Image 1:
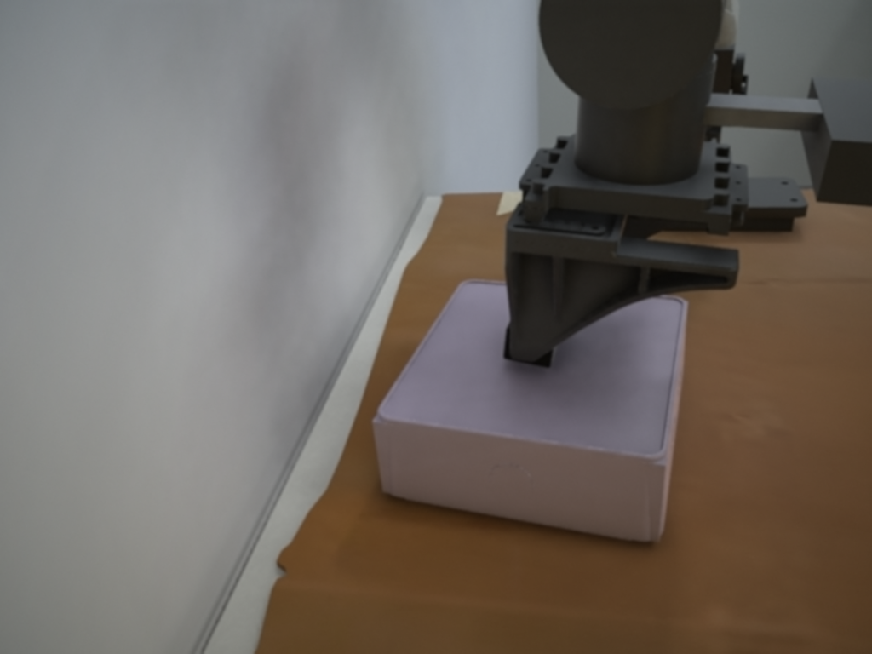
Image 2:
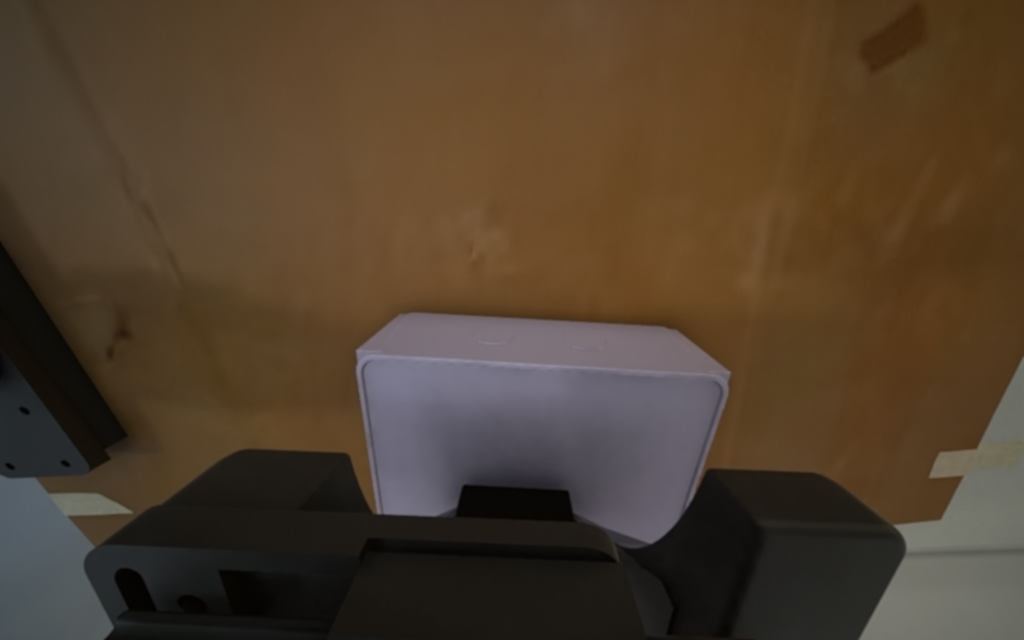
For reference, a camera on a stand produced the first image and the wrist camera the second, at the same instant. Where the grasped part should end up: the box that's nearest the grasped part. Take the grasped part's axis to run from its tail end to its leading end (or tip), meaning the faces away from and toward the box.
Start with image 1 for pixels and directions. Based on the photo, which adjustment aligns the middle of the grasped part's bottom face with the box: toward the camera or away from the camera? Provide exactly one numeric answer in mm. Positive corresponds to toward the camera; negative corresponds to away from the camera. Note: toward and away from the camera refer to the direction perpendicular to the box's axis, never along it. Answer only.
8.1

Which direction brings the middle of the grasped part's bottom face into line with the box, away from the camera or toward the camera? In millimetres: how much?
8.1 mm toward

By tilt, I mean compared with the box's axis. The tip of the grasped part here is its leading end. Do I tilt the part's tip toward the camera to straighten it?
Yes.

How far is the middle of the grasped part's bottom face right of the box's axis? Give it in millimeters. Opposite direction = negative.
-4.7

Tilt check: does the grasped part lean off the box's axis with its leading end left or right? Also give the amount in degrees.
7 degrees left
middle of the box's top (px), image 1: (544, 353)
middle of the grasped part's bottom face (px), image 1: (535, 340)
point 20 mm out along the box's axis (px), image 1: (544, 321)
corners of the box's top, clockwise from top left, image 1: (465, 281), (683, 300), (661, 459), (377, 416)
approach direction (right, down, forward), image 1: [0.08, 0.86, 0.50]
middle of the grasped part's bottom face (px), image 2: (514, 508)
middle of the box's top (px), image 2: (529, 492)
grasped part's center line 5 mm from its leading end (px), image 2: (514, 517)
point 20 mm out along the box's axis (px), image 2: (530, 535)
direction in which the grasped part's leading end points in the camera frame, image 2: [0.03, -0.22, 0.97]
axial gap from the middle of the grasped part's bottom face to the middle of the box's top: 3.5 mm
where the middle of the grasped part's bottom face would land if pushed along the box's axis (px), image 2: (514, 501)
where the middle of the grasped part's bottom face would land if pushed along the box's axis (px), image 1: (535, 345)
